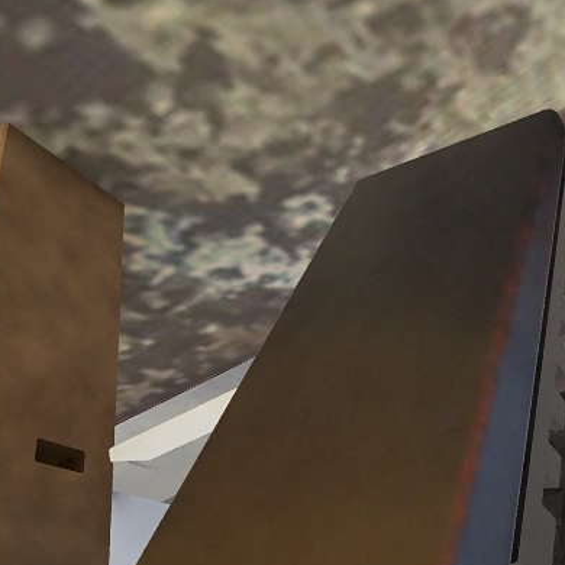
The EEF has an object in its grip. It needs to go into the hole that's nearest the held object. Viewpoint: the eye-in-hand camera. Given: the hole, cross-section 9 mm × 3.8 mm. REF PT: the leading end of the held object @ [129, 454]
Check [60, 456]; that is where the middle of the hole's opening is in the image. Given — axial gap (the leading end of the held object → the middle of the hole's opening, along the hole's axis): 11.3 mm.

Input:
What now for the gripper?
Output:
Tilt the object's tail end 9 degrees away from the camera, pivoting on its leading end. Roll it 12 degrees clockwise, as seen from its tail end. Shift the object 4 mm up in the image. Then slide it straight in.

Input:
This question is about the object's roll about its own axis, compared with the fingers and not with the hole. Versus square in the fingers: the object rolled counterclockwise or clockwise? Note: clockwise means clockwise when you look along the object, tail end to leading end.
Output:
Counterclockwise

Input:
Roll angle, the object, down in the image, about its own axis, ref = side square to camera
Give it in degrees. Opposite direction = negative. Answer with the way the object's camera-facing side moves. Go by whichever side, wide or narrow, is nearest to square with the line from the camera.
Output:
-20
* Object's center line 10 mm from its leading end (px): [177, 432]
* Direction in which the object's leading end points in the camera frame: [-0.86, 0.43, 0.29]
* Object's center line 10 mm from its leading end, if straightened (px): [184, 429]
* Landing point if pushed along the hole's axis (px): [69, 482]
